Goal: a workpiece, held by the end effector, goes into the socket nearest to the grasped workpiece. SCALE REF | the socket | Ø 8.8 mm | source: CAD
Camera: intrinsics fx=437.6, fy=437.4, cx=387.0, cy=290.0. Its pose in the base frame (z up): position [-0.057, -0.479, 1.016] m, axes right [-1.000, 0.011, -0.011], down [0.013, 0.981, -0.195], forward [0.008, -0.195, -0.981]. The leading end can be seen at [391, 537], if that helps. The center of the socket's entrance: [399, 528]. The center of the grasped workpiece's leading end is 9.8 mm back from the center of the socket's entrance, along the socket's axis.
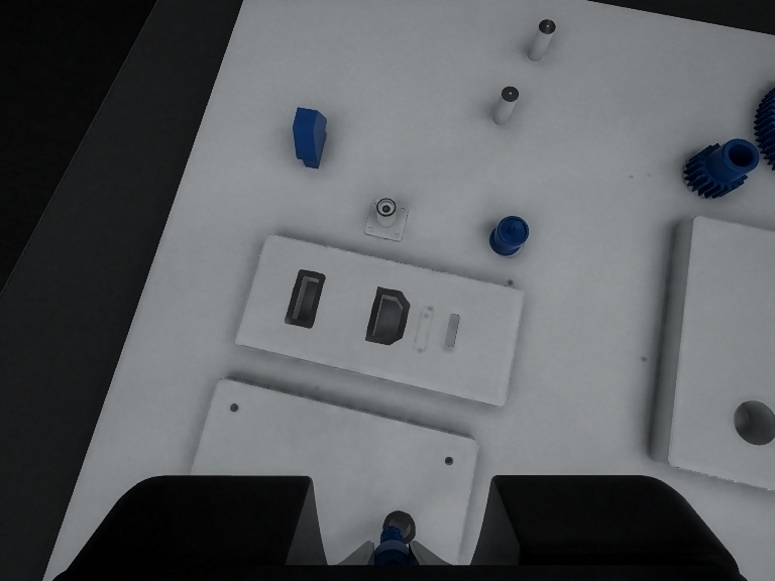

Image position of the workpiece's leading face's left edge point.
[380, 537]

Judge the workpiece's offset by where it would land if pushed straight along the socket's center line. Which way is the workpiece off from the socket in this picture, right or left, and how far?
Left, 3.0 mm

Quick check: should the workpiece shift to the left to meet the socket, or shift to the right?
It should shift to the right.

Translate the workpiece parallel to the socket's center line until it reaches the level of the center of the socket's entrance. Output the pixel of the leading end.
[391, 528]

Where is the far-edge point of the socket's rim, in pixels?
[399, 540]

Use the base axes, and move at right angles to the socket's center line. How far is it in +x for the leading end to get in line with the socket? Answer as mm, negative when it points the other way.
-3.0

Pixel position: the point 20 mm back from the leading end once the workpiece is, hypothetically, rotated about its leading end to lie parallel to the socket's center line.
[391, 559]

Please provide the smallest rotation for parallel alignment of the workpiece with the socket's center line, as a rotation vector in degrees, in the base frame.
[1, 1, 0]

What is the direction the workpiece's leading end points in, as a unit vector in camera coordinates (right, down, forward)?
[0.00, 0.19, 0.98]

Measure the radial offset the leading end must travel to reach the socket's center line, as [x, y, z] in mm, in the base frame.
[-3.0, 0.0, 0.0]

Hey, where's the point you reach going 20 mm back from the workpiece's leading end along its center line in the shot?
[392, 560]

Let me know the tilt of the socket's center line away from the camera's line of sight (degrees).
17°

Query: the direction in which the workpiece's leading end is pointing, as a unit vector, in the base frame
[0.01, -0.01, -1.00]
